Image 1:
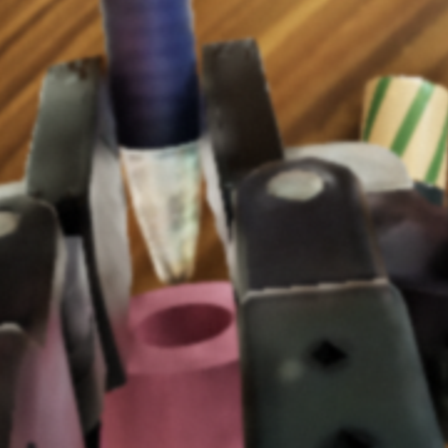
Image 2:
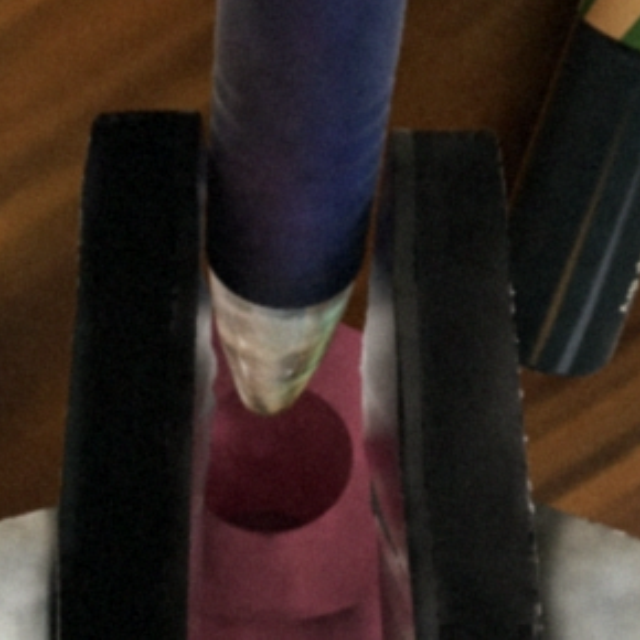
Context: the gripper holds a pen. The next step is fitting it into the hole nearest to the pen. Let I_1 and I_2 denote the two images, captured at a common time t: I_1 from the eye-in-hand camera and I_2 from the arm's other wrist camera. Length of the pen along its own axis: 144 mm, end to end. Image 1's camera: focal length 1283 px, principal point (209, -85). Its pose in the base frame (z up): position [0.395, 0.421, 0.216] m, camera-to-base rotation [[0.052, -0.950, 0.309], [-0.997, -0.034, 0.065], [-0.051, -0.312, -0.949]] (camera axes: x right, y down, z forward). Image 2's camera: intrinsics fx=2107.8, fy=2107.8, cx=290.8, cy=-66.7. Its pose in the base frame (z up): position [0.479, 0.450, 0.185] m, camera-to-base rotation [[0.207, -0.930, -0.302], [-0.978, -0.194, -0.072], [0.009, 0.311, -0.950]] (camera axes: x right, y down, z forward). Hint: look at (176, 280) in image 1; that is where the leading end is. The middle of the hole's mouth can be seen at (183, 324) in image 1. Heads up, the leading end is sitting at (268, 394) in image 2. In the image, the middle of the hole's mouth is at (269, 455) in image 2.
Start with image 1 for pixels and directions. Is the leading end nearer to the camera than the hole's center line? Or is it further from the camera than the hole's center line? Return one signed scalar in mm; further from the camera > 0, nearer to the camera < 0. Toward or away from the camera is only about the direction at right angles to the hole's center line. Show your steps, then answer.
Image 1: leading end at (176, 280), hole at (183, 324)
Image 2: leading end at (268, 394), hole at (269, 455)
Let g be the gap along the axis, d the offset away from image 1's camera, and s the offset to the right in image 1
s ≈ -0.2 mm
In image 1 it looks 5.3 mm out along the axis: 0.93 g + 0.37 d = 5.3
In image 2 it looks 4.2 mm out along the axis: 0.57 g + 0.81 d + 0.09 s = 4.2
Solving: g = 5.0 mm, d = 1.7 mm
Final answer: 1.7
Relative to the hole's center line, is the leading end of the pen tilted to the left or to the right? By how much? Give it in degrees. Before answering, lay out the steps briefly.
Leading end at (176, 280)
30 mm back along its center line: (150, 47)
If it were straight, that would be at (144, 43)
The difference has a component of 5.3 px to the right
At about 8.25 px/mm, that's 5.3 / 8.25 = 0.6 mm
Its back end leans asin(0.6 / 30) = 1° that way, so its leading end points to the left
Final answer: 1 deg left
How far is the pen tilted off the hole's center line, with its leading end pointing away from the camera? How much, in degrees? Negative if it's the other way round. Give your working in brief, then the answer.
Leading end at (176, 280)
30 mm back along its center line: (150, 47)
If it were straight, that would be at (144, 43)
The difference has a component of 3.6 px nearer to the camera
At about 1.44 px/mm, that's 3.6 / 1.44 = 2.5 mm
Its back end leans asin(2.5 / 30) = 5° that way, so its leading end points further from the camera
Final answer: 5
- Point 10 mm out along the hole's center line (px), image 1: (173, 246)
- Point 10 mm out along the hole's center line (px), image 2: (274, 371)
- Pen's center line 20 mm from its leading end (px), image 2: (285, 230)
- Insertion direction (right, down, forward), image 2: [-0.04, 0.75, 0.66]
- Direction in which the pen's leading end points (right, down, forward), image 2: [-0.07, 0.70, 0.72]
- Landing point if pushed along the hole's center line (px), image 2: (266, 436)
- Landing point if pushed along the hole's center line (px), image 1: (181, 319)
